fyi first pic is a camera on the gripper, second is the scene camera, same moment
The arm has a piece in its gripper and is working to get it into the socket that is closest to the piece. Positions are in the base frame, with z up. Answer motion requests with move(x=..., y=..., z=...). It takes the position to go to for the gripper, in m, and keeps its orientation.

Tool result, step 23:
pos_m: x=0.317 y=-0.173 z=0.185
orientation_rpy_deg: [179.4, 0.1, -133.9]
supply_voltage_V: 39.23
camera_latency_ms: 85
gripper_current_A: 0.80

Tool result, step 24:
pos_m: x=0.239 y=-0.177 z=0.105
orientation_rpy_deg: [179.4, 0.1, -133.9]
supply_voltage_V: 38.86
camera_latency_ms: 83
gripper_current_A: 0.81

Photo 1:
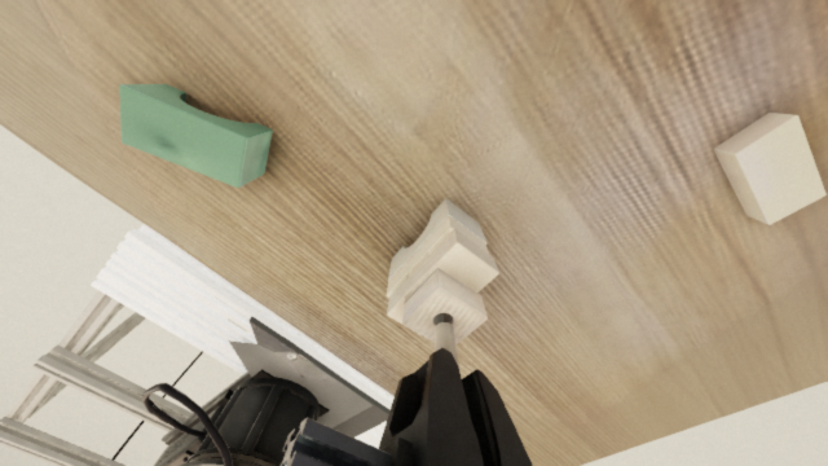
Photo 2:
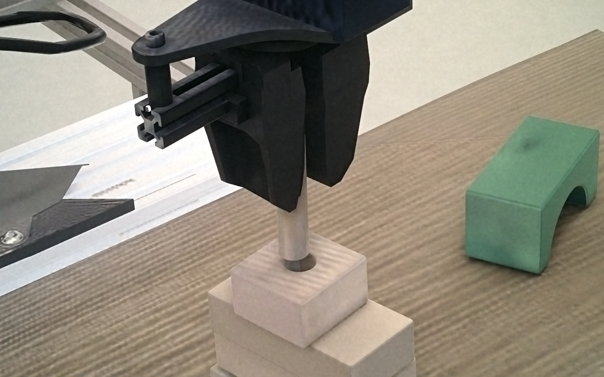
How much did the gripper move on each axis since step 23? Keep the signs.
x=-0.078 y=-0.004 z=-0.080
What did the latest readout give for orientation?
[179.4, 0.1, -133.9]
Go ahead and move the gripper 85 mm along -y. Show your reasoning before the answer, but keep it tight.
Now at x=0.239 y=-0.177 z=0.105
Move by x=0.000 y=-0.085 z=0.000
x: 0.239 + 0.000 = 0.239
y: -0.177 - 0.085 = -0.262
z: 0.105 + 0.000 = 0.105
Answer: move(x=0.239, y=-0.262, z=0.105)
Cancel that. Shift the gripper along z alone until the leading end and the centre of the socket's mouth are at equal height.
move(x=0.239, y=-0.177, z=0.102)
